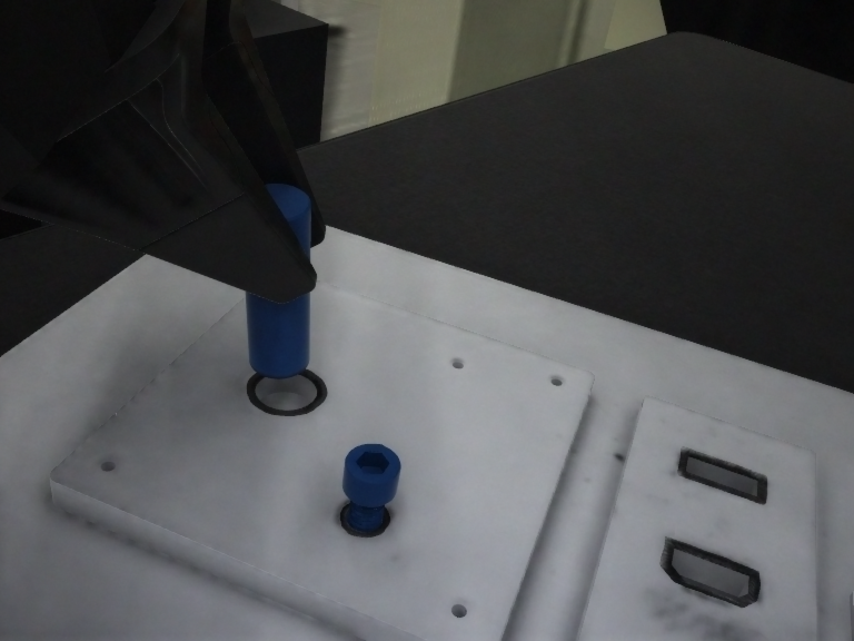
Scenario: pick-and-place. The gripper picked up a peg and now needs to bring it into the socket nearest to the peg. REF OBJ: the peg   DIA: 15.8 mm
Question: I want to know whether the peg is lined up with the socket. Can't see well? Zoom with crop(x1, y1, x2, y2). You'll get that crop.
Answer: crop(180, 250, 370, 440)
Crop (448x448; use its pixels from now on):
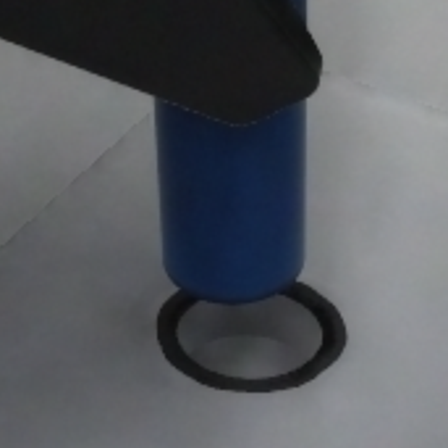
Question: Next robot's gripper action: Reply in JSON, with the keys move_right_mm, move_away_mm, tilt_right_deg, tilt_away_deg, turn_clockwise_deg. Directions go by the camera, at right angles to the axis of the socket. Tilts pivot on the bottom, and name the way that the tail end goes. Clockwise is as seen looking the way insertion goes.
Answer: {"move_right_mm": 2.2, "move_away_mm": 3.0, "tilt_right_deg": 3, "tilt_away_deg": 5, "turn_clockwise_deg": 0}
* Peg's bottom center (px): (234, 257)
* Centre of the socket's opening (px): (250, 330)
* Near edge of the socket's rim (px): (247, 379)
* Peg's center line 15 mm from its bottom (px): (232, 155)
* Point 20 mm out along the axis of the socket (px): (258, 192)
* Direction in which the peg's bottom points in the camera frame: [-0.09, 0.76, 0.65]
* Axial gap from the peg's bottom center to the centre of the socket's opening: 13 mm
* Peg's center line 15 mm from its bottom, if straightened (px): (240, 147)
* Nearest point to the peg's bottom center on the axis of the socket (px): (255, 242)
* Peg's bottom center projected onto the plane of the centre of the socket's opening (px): (229, 346)
